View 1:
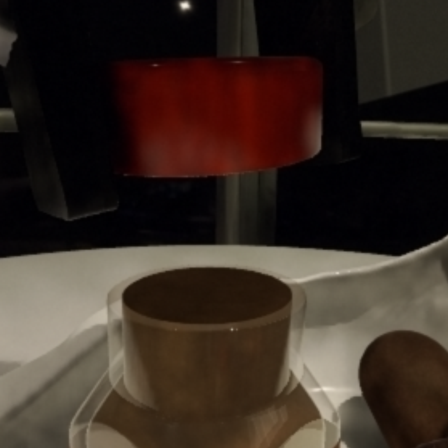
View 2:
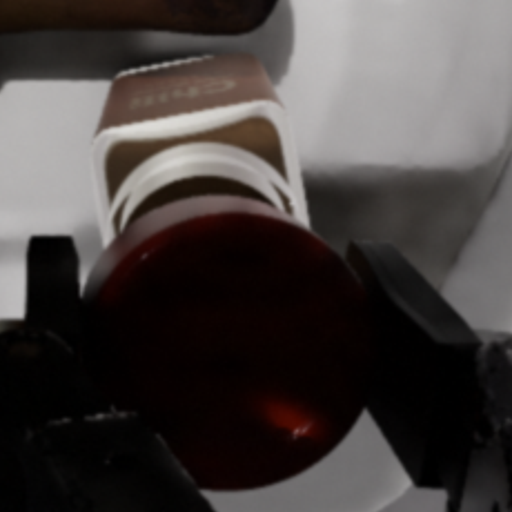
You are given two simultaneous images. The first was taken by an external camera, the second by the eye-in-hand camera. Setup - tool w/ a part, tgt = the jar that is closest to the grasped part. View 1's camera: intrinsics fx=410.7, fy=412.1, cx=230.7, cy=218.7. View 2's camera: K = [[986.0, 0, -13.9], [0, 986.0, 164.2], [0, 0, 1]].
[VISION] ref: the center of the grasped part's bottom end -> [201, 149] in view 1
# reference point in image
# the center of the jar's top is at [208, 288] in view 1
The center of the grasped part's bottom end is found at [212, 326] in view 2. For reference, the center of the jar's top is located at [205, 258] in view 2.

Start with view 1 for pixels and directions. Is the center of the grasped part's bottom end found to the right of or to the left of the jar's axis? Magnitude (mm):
left, 1.5 mm
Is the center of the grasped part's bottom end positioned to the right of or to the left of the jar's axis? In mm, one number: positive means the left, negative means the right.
1.5
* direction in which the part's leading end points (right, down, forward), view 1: [0.03, 0.94, 0.34]
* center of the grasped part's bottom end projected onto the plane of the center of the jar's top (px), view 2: [207, 268]
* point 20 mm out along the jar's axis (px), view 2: [208, 299]
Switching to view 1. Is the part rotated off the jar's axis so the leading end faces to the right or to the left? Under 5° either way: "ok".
ok
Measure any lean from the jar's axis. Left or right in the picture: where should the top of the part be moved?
Right
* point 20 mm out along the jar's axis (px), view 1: [209, 186]
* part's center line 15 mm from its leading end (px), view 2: [231, 357]
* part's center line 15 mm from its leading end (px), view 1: [196, 63]
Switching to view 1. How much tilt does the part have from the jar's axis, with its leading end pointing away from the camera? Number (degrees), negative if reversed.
10
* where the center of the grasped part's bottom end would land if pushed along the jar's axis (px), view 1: [200, 286]
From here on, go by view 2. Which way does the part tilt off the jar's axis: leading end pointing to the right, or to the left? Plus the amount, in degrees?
left, 9°
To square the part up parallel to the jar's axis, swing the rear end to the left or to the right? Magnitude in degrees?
left, 9°
